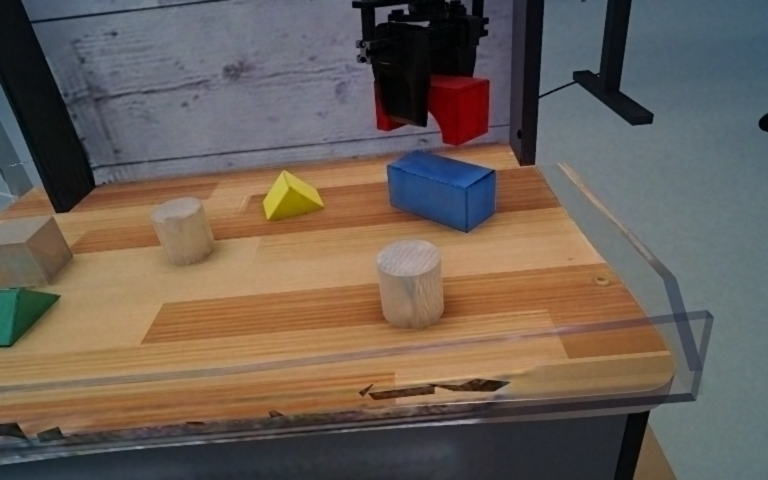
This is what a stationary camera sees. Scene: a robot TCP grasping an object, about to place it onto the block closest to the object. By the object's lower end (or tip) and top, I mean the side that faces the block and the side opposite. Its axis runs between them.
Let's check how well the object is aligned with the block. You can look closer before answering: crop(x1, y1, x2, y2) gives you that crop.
crop(330, 30, 550, 250)
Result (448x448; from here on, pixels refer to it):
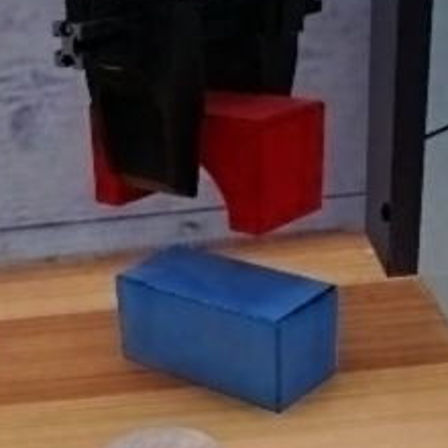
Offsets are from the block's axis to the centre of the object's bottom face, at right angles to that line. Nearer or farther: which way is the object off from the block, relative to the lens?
Farther
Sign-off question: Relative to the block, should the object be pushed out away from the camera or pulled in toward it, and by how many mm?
In toward the camera, 8.5 mm
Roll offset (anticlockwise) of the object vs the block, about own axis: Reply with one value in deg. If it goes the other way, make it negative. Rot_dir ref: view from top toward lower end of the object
0.3
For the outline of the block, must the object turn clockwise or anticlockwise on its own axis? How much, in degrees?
0.3° clockwise
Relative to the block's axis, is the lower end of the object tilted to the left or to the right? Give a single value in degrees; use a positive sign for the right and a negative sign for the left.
-1.7
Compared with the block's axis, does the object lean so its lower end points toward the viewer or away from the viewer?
Toward
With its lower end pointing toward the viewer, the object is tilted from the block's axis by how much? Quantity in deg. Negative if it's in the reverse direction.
3.5
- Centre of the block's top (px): (222, 279)
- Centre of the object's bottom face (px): (205, 205)
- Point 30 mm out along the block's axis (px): (217, 178)
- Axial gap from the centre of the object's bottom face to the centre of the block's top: 19.4 mm
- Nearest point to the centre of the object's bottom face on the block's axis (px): (219, 215)
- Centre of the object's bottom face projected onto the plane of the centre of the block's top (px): (208, 268)
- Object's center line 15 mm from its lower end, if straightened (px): (202, 154)
